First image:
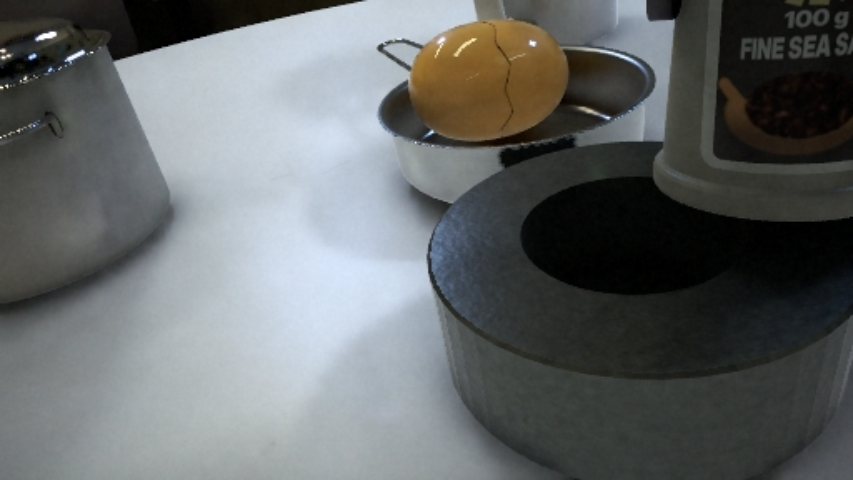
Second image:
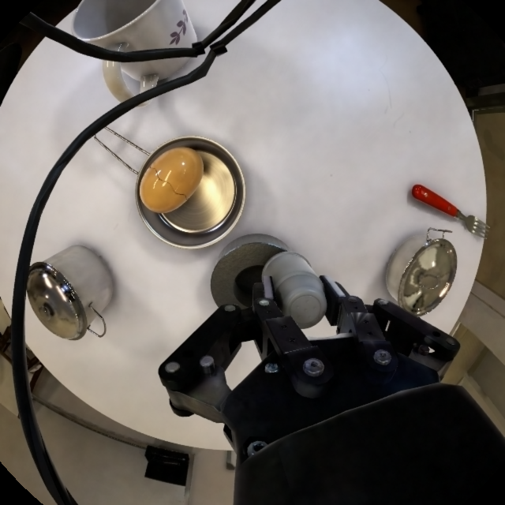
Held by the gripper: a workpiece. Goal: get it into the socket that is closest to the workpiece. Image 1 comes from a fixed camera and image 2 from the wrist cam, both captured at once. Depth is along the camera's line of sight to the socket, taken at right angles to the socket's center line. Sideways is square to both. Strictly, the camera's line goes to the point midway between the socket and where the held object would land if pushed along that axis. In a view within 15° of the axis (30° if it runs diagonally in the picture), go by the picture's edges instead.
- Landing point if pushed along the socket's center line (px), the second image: [286, 273]
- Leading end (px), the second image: [287, 276]
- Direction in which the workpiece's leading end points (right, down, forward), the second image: [-0.01, -0.18, 0.98]
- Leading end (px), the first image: [768, 181]
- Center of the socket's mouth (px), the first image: [628, 227]
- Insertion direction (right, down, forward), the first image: [0.17, 0.83, 0.53]
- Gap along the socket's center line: 5.6 mm

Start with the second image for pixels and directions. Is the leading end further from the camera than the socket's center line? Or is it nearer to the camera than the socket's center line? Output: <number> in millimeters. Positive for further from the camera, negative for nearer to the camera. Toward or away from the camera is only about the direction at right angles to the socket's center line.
-8.1
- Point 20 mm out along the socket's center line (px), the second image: [259, 299]
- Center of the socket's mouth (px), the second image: [258, 288]
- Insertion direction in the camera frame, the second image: [-0.03, -0.34, 0.94]
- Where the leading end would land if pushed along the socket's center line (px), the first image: [765, 204]
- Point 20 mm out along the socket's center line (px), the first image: [627, 144]

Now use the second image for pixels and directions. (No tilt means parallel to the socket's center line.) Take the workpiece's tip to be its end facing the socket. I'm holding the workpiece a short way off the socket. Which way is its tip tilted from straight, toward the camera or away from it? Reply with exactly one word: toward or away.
away

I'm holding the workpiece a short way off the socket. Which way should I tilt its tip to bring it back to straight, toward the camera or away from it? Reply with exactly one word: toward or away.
toward

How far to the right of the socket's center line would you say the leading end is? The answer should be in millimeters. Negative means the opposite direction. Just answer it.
28.5

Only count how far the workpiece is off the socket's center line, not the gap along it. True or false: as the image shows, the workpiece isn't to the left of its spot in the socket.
True

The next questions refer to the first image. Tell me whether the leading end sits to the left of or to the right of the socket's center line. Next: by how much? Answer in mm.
Right, 27.1 mm

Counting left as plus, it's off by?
-27.1 mm

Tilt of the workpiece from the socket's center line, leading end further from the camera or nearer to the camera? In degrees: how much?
Nearer, 9.4°

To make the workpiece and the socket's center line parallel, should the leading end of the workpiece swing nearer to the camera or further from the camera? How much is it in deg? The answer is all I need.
Further, 9.4°
